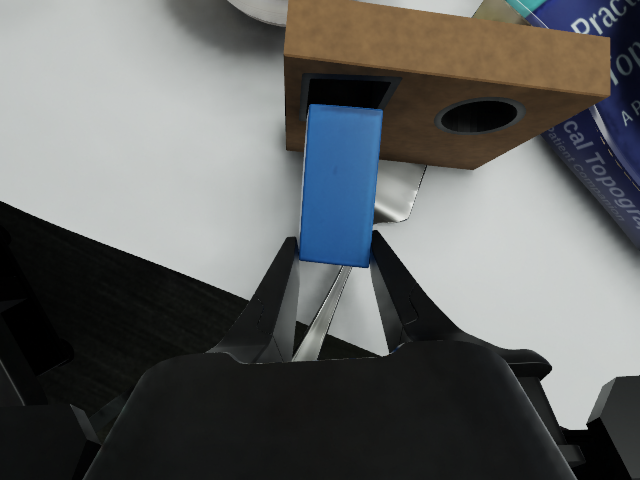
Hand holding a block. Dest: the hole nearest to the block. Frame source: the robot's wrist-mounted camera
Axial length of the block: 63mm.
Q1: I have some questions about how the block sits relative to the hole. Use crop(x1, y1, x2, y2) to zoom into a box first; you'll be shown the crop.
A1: crop(190, 20, 440, 270)
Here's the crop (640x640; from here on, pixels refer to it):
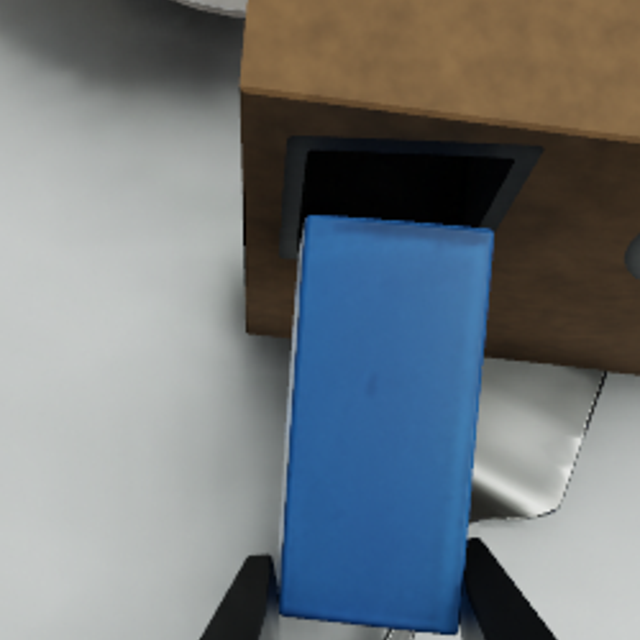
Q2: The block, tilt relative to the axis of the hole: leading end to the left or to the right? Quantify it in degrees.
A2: 1° right
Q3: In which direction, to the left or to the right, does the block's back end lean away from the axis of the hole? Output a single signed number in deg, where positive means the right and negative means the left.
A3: -1
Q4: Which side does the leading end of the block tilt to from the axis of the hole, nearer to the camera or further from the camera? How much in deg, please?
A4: 11° nearer
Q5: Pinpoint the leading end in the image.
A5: (385, 243)
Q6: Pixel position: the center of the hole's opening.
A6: (392, 210)
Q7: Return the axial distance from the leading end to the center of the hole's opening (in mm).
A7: 4.4
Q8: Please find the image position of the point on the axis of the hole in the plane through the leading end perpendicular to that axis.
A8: (390, 235)
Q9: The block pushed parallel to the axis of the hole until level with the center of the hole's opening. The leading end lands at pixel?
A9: (387, 218)
